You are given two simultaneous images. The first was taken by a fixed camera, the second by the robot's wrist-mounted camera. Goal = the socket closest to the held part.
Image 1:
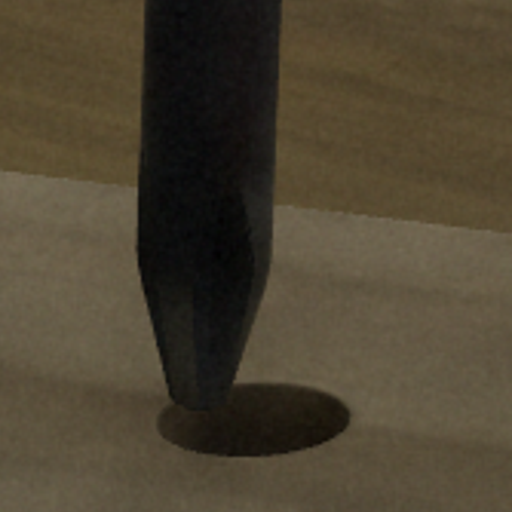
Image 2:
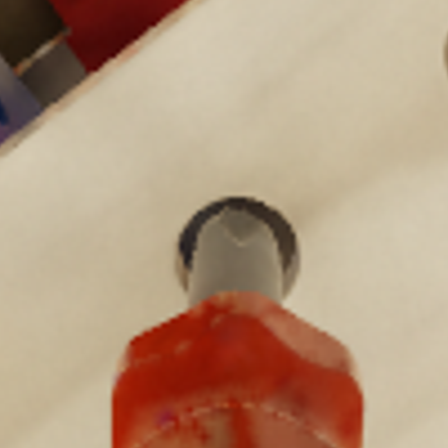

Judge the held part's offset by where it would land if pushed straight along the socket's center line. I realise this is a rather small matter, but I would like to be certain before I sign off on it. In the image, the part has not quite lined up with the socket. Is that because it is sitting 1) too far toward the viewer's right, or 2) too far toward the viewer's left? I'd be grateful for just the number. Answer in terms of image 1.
2
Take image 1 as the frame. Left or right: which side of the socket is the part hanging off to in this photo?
left
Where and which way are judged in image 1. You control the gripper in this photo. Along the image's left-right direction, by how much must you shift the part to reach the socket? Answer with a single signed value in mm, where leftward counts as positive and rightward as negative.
-4.1 mm
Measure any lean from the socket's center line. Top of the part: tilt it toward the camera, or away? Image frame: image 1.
Toward
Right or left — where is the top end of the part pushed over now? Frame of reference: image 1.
It is pushed over to the right.
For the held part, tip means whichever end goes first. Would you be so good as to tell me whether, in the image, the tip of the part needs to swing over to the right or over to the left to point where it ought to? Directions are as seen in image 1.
It needs to swing 5° over to the right.
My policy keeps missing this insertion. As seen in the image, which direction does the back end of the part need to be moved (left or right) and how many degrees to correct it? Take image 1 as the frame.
Left, 5 degrees
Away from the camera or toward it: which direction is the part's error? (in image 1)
Toward the camera.
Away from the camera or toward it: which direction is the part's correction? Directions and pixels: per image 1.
Away from the camera.
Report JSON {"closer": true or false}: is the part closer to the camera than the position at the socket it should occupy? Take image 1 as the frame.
{"closer": true}
